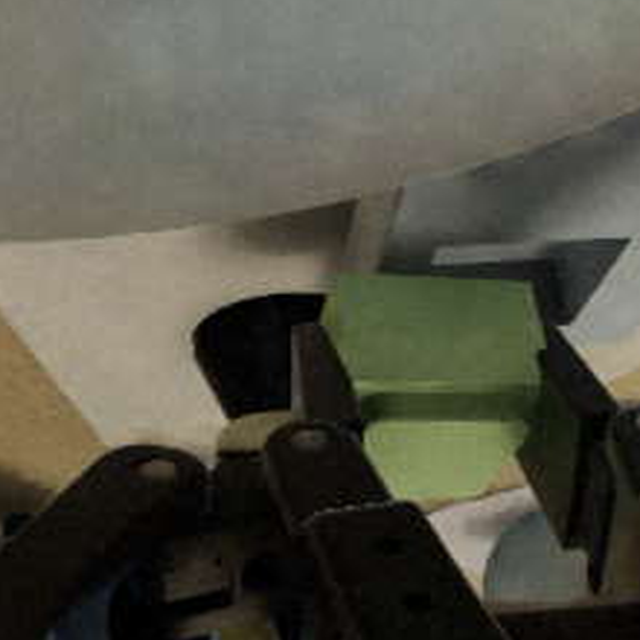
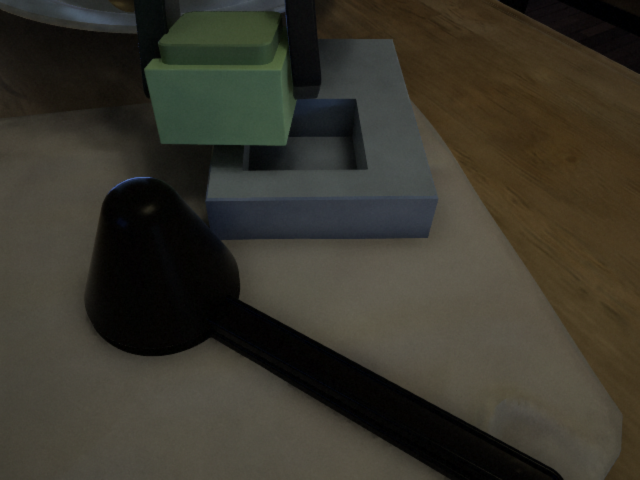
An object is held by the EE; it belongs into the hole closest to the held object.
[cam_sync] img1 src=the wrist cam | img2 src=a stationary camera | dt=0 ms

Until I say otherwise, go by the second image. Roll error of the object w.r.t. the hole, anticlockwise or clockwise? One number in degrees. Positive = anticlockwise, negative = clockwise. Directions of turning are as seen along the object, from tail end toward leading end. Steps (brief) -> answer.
Across its leading end, its midline runs from (177, 116) to (292, 117)
Matched to the hole, that would run from (176, 119) to (293, 114)
So it's rolled about 7° clockwise
=> -7
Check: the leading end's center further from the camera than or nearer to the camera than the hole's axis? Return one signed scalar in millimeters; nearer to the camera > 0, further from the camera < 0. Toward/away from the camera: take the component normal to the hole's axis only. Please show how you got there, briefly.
The second image: leading end at (234, 116), hole at (303, 131)
The first image: leading end at (408, 334), hole at (511, 290)
Let g be the gap along the axis, d the offset away from the second image's camera, and s the offset to the right in the second image
s ≈ -18.9 mm
In the second image it looks 3.6 mm out along the axis: 0.8 g + 0.59 d + 0.05 s = 3.6
In the first image it looks 3.4 mm out along the axis: 0.91 g - 0.39 d + 0.13 s = 3.4
Solving: g = 6.2 mm, d = -0.6 mm
=> 0.6
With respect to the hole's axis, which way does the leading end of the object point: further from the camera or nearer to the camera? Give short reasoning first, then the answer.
If it were straight, the object would be seen about 55° from end-on
It's seen about 65° from end-on
Its tail end leans 65 - 55 = 10° further from the camera, so its leading end points nearer to the camera
=> Nearer
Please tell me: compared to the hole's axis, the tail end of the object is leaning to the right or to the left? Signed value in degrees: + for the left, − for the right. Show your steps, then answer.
Leading end at (234, 116)
20 mm back along its center line: (225, 42)
If it were straight, that would be at (227, 48)
The difference has a component of 3.0 px to the left
At about 4.09 px/mm, that's 3.0 / 4.09 = 0.7 mm
Its tail end leans asin(0.7 / 20) = 2° that way, so its leading end points to the right
=> 2
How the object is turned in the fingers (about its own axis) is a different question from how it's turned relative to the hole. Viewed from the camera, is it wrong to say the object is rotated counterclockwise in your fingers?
Yes
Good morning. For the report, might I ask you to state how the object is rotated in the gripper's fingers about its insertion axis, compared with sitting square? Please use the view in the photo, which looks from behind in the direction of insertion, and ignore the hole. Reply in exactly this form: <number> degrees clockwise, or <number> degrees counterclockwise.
8 degrees clockwise
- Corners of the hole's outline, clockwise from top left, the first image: (437, 247), (633, 236), (570, 325), (400, 338)
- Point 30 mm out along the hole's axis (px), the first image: (547, 457)
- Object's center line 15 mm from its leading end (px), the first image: (422, 413)
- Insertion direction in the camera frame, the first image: [-0.10, -0.90, 0.42]
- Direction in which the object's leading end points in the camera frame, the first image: [-0.07, -0.82, 0.57]
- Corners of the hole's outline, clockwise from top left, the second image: (247, 98), (356, 98), (368, 169), (242, 170)
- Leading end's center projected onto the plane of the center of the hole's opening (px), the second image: (236, 135)
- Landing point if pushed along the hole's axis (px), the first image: (402, 301)
